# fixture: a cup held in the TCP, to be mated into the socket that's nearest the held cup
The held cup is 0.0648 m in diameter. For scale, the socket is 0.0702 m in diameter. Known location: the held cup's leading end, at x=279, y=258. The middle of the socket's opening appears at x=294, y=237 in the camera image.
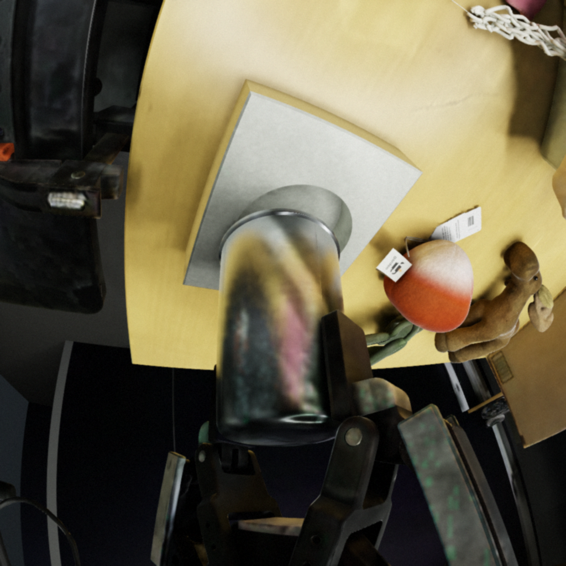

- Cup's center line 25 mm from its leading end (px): x=280, y=295
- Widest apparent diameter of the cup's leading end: 120 px
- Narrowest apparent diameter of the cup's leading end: 87 px
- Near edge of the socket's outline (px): x=282, y=186
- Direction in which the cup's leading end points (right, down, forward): [-0.03, -0.76, 0.65]
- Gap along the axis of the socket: 14.6 mm
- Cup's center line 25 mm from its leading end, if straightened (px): x=287, y=294
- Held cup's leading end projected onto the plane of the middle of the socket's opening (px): x=275, y=240
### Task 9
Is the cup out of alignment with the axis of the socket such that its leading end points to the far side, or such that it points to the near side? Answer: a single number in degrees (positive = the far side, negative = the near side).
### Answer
2
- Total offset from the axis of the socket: 10.7 mm
